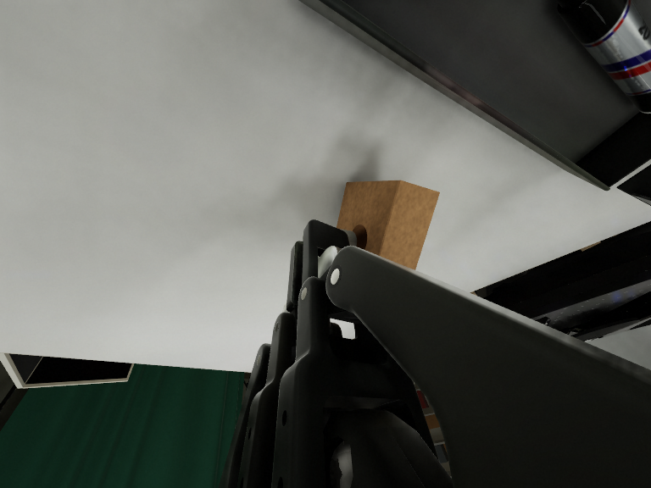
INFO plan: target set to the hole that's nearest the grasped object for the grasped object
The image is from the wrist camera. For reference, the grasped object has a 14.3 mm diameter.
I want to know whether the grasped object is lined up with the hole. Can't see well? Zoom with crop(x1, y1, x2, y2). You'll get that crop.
crop(300, 180, 400, 280)
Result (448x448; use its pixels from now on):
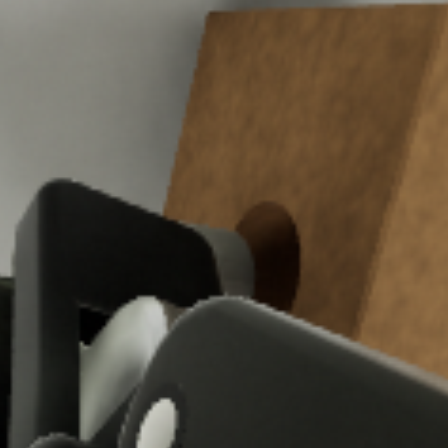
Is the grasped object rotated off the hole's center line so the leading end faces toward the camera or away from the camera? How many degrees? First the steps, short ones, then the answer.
Leading end at (218, 281)
10 mm back along its center line: (160, 274)
If it were straight, that would be at (151, 272)
The difference has a component of 7.1 px toward the camera
At about 3.28 px/mm, that's 7.1 / 3.28 = 2.2 mm
Its back end leans asin(2.2 / 10) = 13° that way, so its leading end points away from the camera
Answer: 13 degrees away
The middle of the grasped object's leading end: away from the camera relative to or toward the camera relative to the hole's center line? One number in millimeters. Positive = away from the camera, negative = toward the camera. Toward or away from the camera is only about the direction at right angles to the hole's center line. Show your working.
Leading end at (218, 281), hole at (257, 274)
Gap along the axis ≈ 3.7 mm
Pushed straight in, it lands at (242, 285)
Its miss has a component of 13.2 px away from the camera
Scale that way ≈ 3.87 px/mm
Offset = 13.2 / 3.87 = 3.4 mm
Answer: 3.4
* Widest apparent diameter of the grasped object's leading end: 107 px
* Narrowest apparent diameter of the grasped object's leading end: 71 px
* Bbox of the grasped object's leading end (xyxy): [184, 228, 256, 335]
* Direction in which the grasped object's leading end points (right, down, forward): [0.82, 0.09, 0.57]
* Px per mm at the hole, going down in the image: 7.6
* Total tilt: 13 degrees
